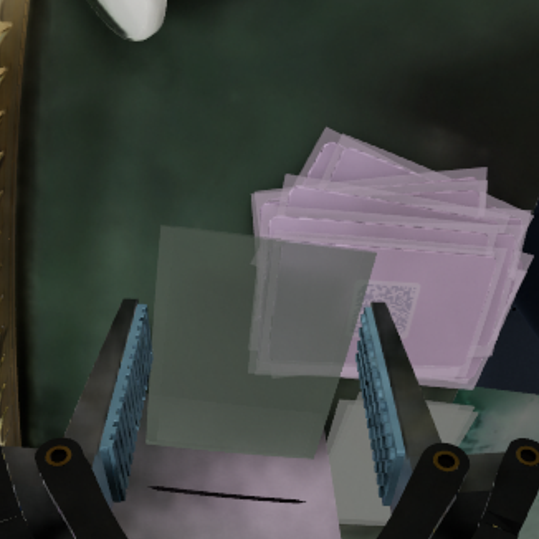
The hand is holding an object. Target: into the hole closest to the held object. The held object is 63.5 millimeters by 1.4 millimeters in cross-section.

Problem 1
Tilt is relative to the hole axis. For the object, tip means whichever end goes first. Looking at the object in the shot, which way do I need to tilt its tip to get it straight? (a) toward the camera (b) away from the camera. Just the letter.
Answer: a
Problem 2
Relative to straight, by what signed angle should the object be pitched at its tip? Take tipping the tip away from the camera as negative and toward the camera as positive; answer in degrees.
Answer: +2.5°
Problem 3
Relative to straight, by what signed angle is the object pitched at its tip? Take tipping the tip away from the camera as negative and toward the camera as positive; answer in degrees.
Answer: -2.5°
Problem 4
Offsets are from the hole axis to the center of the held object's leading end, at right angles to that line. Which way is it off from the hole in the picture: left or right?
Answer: Left
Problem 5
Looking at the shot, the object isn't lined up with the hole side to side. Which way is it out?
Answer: Left
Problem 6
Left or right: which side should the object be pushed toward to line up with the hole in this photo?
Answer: right
